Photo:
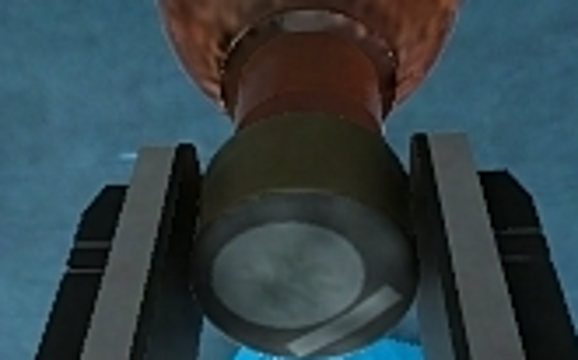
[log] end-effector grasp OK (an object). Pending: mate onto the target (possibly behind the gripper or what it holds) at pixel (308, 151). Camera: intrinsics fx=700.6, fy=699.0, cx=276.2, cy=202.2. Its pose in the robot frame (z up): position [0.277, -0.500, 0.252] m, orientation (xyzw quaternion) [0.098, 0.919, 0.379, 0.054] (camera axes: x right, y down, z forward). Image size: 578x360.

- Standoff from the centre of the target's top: 15 mm
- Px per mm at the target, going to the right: 6.1
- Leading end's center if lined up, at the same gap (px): (309, 216)
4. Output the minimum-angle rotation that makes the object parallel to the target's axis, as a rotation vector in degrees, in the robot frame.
[-10, 1, 0]
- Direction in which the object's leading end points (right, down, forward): [0.04, -0.57, 0.82]
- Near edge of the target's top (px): (308, 88)
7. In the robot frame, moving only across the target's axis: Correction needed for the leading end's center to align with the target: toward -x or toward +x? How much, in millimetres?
0 mm
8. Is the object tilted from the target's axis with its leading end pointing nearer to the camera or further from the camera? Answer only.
Further
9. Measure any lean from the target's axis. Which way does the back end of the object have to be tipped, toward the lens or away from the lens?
Away from the lens
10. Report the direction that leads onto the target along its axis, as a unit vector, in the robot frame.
[0.00, 0.00, -1.00]
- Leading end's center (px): (305, 204)
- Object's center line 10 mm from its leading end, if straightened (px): (305, 256)
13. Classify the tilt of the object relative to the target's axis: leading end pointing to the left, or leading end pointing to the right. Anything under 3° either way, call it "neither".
neither
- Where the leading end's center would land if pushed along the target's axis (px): (304, 139)
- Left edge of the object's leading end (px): (200, 204)
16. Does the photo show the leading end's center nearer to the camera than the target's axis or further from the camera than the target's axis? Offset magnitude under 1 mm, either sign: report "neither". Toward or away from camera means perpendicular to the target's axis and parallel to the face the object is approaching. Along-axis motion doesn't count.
Nearer
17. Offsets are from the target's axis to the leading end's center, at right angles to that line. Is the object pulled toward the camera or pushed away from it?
pulled
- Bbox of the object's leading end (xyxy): [200, 110, 411, 283]
